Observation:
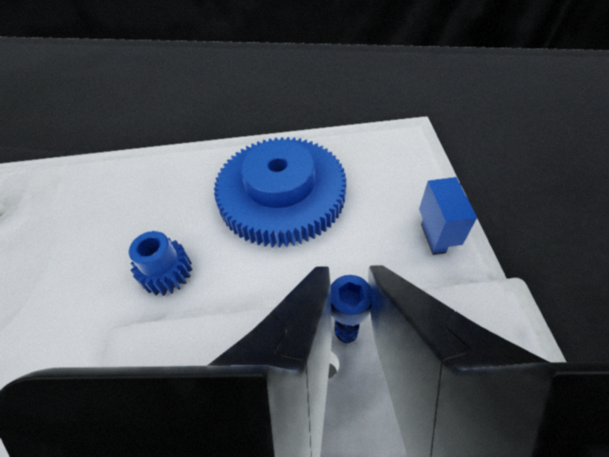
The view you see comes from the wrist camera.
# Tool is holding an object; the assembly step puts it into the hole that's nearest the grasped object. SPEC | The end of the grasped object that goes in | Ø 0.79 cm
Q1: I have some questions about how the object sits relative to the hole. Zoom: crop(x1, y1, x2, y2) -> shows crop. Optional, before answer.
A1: crop(250, 290, 380, 420)
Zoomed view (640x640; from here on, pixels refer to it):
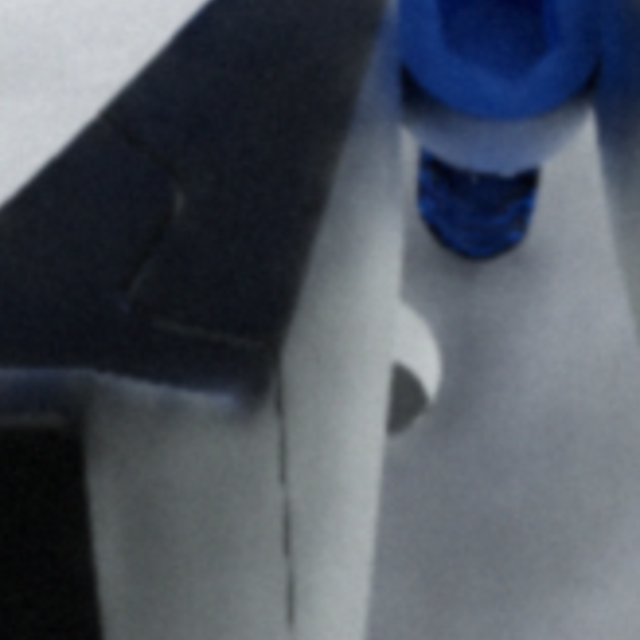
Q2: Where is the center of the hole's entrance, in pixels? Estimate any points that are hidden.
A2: [370, 363]
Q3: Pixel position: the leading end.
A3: [475, 203]
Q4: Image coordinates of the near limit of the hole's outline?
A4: [365, 435]
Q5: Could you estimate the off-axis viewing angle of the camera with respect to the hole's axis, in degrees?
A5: 16
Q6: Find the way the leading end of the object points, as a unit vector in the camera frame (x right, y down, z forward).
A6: [0.05, 0.60, 0.80]
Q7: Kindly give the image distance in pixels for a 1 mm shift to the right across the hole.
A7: 15.2
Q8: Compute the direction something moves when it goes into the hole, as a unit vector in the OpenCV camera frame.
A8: [0.05, 0.59, 0.81]
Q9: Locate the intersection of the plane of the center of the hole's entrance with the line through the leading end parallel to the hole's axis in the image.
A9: [474, 212]
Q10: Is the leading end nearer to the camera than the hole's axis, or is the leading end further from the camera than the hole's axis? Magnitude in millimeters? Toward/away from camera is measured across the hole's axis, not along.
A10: 10.8 mm further
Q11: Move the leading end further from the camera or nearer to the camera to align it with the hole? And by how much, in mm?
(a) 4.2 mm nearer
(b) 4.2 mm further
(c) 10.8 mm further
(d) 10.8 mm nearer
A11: d
